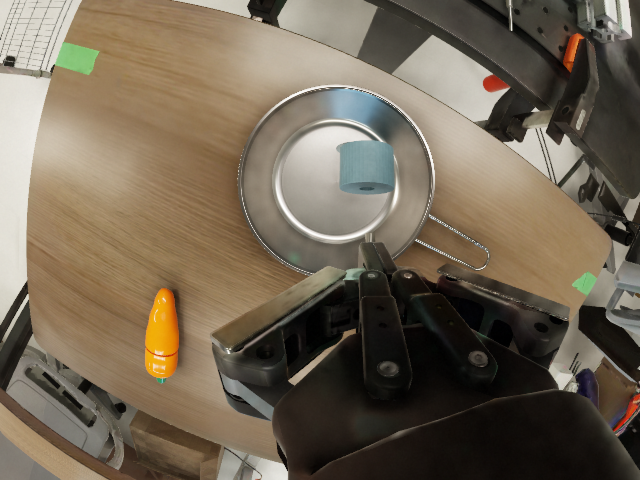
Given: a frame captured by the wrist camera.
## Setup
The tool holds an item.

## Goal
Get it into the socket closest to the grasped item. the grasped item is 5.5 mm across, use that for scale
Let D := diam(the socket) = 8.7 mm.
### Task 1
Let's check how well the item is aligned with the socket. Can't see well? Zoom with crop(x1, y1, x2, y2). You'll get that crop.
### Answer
crop(330, 150, 430, 250)
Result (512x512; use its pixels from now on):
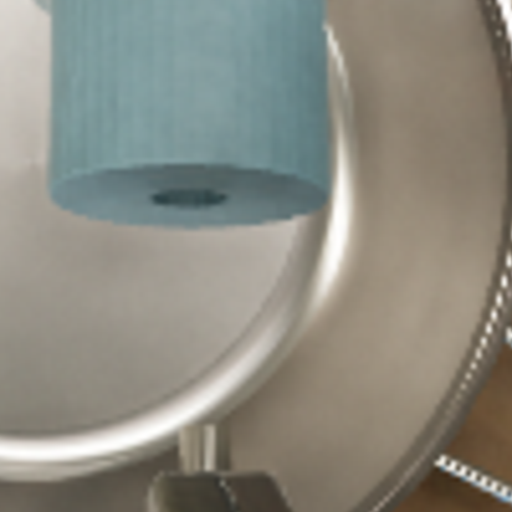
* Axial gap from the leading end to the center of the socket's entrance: 25.5 mm
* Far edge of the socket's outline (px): (189, 207)
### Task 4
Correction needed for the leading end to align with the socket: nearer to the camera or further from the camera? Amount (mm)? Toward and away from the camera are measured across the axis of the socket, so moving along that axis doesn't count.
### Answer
Can't tell exactly from this view: probably between 7.0 mm nearer and 4.0 mm further. I'd look again from closer, or from another side.
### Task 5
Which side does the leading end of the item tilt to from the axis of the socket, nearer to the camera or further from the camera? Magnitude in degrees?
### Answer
Further, 2°
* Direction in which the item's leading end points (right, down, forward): [-0.03, -0.99, 0.10]
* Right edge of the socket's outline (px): (228, 199)
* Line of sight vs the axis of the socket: 77°
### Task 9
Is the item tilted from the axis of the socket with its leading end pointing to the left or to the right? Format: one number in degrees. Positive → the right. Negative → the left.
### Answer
-3
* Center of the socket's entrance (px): (189, 199)
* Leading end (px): (205, 425)
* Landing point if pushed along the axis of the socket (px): (206, 200)
